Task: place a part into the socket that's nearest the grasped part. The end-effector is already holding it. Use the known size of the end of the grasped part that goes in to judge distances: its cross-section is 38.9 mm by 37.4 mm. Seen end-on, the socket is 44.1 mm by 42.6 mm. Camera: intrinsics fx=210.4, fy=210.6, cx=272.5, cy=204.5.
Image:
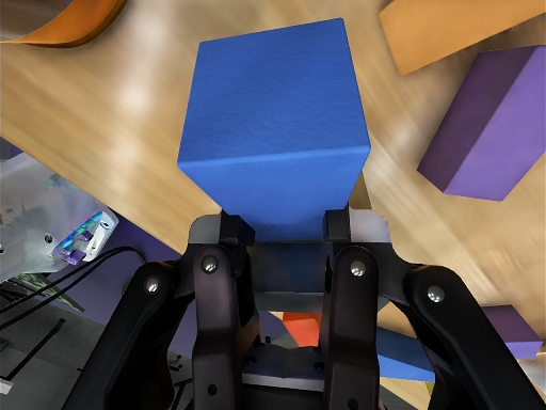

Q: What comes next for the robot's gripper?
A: Tilt the part's back end 15 deg further from the camera, pivoting on its leading end. Shift the part 2.4 mm further from the camera. Then push it straight in.
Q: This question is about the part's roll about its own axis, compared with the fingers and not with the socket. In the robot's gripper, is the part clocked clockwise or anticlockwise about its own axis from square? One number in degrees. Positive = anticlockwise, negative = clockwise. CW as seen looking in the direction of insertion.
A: 2
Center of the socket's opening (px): (292, 208)
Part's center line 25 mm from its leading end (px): (286, 185)
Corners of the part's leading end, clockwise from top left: (258, 177), (322, 172), (329, 240), (256, 242)
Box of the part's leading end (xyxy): [256, 172, 329, 242]
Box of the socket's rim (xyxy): [251, 177, 335, 243]
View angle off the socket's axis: 36 deg
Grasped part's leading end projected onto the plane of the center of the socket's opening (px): (291, 211)
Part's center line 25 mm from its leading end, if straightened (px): (285, 173)
